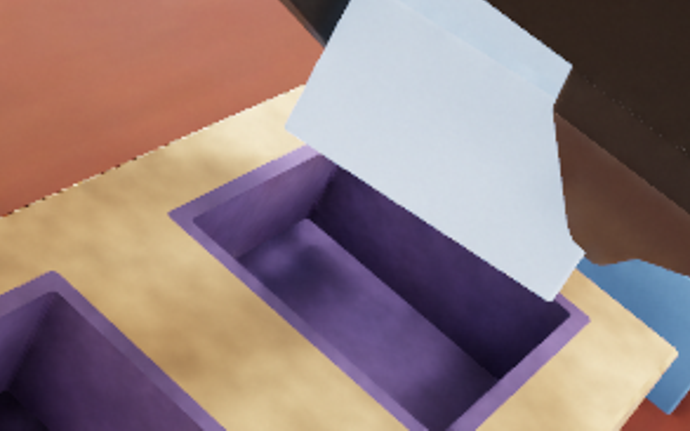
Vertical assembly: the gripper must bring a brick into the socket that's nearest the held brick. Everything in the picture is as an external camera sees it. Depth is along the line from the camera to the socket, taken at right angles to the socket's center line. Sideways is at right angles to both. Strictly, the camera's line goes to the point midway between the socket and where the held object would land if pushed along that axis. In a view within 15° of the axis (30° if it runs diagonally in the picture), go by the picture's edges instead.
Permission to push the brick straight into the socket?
No. Twist the brick 11.5 degrees clockwise, as seen from its top. Then guide it straight in.

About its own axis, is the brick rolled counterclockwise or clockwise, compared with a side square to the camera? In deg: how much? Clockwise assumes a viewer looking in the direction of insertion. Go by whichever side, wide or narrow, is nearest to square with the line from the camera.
Clockwise, 2.7 degrees

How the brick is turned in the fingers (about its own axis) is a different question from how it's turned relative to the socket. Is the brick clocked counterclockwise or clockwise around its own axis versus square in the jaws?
Counterclockwise
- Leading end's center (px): [459, 153]
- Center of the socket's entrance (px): [390, 269]
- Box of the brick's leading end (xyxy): [281, 30, 615, 304]
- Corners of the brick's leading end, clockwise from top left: [281, 128], [385, 30], [615, 175], [550, 304]
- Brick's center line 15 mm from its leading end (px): [525, 45]
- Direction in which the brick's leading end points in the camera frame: [-0.41, 0.78, 0.47]
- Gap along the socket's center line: 18 mm
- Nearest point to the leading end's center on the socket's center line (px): [461, 154]
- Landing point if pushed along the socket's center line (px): [388, 268]
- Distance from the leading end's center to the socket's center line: 0 mm
